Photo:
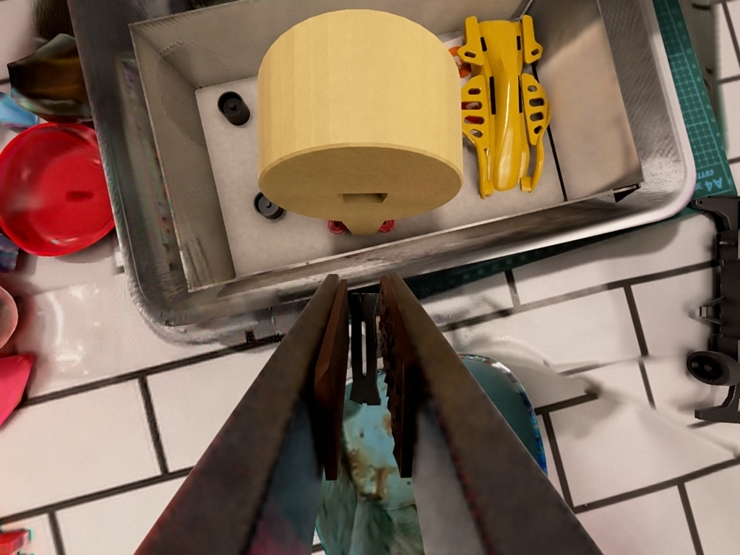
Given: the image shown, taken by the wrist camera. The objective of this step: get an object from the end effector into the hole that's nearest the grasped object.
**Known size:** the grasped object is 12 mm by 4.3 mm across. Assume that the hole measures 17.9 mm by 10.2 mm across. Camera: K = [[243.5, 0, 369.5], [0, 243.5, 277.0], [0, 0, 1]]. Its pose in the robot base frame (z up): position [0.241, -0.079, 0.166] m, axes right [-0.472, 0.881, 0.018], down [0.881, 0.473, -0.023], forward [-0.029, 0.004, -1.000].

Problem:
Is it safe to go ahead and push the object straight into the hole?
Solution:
No. Twist the object 21° clockwise, as seen from its rear end. Then push it straight in.

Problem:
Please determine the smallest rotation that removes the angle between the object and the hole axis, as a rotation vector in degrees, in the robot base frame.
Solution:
[1, -1, 0]

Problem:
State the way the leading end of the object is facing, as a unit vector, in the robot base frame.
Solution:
[-0.87, -0.49, 0.02]

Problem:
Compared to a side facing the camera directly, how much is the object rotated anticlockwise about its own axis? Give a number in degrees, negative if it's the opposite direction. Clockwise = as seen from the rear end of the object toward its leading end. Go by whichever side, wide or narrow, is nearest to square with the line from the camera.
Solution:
22

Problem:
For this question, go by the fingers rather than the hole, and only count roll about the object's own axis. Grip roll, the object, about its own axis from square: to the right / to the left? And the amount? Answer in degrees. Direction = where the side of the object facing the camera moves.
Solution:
left, 22°

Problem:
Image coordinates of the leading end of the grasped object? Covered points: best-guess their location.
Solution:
x=364, y=292

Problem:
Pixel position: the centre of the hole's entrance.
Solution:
x=362, y=198

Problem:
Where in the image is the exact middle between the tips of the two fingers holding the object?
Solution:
x=363, y=309

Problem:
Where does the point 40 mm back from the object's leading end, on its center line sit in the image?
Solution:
x=366, y=402

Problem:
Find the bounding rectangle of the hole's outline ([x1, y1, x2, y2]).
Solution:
[336, 193, 387, 203]

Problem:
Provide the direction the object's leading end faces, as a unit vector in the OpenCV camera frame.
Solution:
[-0.02, -1.00, 0.00]

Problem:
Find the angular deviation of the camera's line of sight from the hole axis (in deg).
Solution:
71°

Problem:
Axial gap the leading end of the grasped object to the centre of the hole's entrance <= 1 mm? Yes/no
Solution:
no

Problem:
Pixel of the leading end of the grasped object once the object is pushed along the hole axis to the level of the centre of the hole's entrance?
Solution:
x=362, y=198

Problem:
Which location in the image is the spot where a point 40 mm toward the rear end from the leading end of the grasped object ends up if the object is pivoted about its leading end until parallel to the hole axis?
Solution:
x=366, y=403
